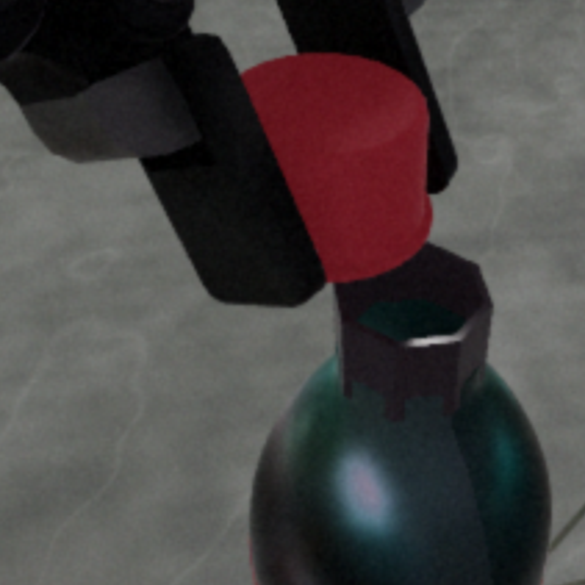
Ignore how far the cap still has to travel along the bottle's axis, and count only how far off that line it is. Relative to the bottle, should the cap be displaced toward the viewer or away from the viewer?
Toward the viewer
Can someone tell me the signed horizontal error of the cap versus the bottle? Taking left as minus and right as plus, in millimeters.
-13.1 mm
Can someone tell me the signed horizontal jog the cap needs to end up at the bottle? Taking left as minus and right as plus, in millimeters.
+13.1 mm
